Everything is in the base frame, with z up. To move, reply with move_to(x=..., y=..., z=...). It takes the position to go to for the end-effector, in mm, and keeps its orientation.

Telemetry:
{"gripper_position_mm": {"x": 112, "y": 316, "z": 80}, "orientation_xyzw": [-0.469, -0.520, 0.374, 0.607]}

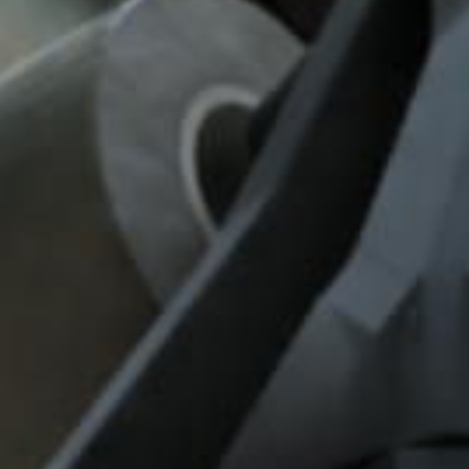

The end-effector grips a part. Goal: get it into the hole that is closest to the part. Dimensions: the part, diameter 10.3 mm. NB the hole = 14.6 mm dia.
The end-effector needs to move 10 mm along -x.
move_to(x=102, y=316, z=80)
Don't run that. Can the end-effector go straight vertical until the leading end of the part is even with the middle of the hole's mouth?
move_to(x=112, y=316, z=79)
